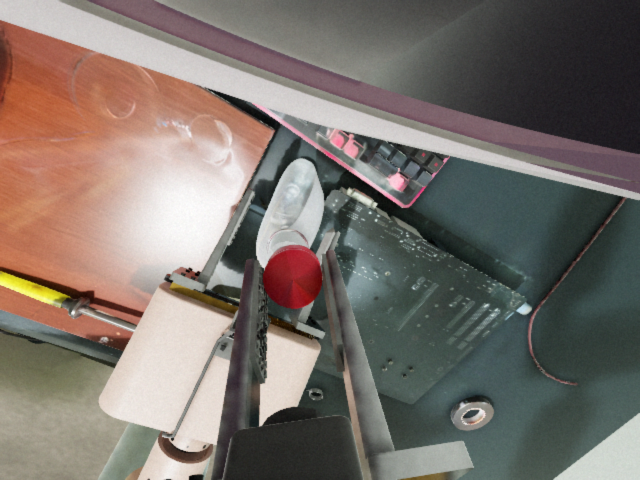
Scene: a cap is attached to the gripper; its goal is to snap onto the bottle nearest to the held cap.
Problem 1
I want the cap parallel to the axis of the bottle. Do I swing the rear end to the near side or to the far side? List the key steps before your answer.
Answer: If it were straight, the cap would be seen about 29° from end-on
It's seen about 12° from end-on
Its rear end leans 29 - 12 = 17° to the near side, so its leading end points to the far side
Final answer: Far side
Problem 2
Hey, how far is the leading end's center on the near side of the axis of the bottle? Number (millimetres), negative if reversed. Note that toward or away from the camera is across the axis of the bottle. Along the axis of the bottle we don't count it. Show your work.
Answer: Leading end at (294, 272), bottle at (287, 259)
Gap along the axis ≈ 24.9 mm
Pushed straight on, it lands at (294, 252)
Its miss has a component of 7.1 px to the near side
Scale that way ≈ 1.44 px/mm
Offset = 7.1 / 1.44 = 4.9 mm
Final answer: +4.9
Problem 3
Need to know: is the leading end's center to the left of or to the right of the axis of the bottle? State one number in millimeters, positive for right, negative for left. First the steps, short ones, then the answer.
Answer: Leading end at (294, 272), bottle at (287, 259)
Gap along the axis ≈ 24.9 mm
Pushed straight on, it lands at (294, 252)
Its miss has a component of 7.0 px right
Scale that way ≈ 1.6 px/mm
Offset = 7.0 / 1.6 = 4.4 mm
Final answer: +4.4
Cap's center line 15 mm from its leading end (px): (293, 278)
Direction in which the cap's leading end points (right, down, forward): [-0.06, -0.11, 0.99]
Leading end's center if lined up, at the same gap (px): (285, 279)
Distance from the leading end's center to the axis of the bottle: 6.6 mm
